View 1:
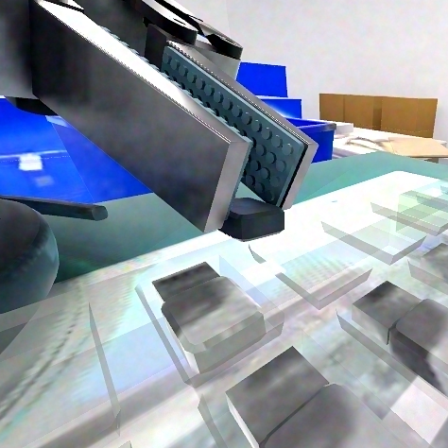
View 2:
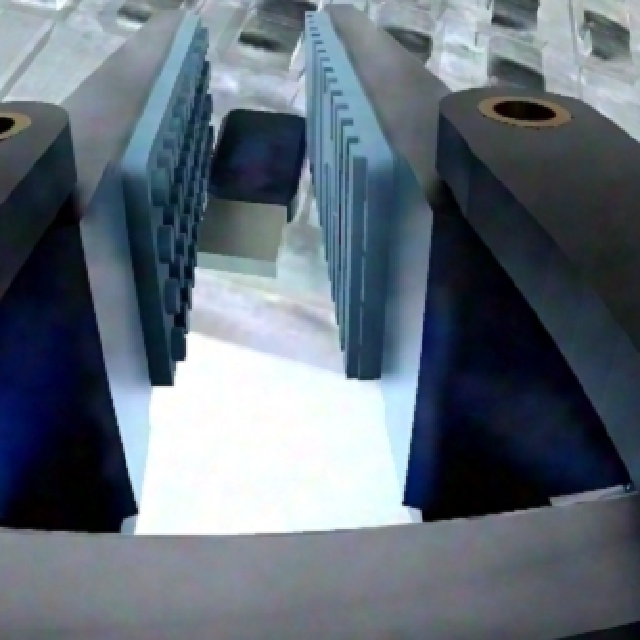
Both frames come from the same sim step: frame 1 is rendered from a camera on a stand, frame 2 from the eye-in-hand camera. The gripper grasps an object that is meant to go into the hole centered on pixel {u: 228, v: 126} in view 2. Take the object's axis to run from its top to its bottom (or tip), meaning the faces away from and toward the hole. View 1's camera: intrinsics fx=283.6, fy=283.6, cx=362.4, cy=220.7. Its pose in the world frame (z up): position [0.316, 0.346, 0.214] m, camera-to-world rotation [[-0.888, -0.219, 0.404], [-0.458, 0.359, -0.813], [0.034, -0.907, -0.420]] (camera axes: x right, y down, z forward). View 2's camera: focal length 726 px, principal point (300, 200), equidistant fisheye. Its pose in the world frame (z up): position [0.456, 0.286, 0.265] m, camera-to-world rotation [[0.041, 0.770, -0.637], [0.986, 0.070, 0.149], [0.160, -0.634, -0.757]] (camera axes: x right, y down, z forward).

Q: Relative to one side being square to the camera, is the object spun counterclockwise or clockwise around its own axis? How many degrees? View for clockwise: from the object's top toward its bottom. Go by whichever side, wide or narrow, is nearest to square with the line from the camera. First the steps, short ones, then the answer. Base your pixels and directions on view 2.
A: Across its bottom, its midline runs from (210, 197) to (299, 207)
Square to the camera, that would run from (209, 205) to (299, 199)
So it's rolled about 14° clockwise
Final answer: clockwise, 14 degrees
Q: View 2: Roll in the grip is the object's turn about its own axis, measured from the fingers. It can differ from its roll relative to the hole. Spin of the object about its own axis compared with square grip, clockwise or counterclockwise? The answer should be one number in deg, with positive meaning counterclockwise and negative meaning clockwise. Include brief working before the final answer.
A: Across its bottom, its midline runs from (210, 197) to (299, 207)
Square in the fingers, that would run from (209, 204) to (299, 200)
So it's rolled about 11° clockwise
Final answer: -11
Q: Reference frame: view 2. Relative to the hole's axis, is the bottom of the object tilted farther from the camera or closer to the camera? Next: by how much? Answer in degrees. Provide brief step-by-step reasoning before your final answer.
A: If it were straight, the object would be seen about 40° from end-on
It's seen about 38° from end-on
Its top leans 40 - 38 = 2° closer to the camera, so its bottom points farther from the camera
Final answer: farther, 2 degrees
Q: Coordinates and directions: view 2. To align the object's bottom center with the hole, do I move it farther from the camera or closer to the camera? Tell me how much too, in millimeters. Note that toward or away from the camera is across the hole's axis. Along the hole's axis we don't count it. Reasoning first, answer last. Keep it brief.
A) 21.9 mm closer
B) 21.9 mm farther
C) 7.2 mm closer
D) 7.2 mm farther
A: View 2: bottom at (254, 202), hole at (228, 126)
View 1: bottom at (236, 225), hole at (307, 254)
Let g be the gap along the axis, d the offset away from view 2's camera, and s the offset to the right in view 2
s ≈ 6.2 mm
In view 2 it looks -11.5 mm out along the axis: 0.71 g + 0.7 d - 0.02 s = -11.5
In view 1 it looks 10.3 mm out along the axis: 0.85 g - 0.36 d - 0.37 s = 10.3
Solving: g = 5.5 mm, d = -21.9 mm
Final answer: B
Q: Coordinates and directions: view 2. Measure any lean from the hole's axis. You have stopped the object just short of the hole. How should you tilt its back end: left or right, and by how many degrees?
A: Right, 9°
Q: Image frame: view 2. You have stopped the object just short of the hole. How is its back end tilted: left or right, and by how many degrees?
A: Left, 9°
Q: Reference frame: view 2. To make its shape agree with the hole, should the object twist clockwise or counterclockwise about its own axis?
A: clockwise
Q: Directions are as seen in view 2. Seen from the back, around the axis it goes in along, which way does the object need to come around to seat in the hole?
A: Clockwise
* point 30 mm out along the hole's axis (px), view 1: (301, 147)
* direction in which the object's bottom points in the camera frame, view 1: [-0.08, 0.96, 0.28]
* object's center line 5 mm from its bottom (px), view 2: (252, 182)
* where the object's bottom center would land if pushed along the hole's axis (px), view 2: (250, 223)
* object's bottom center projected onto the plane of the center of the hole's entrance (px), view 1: (239, 241)
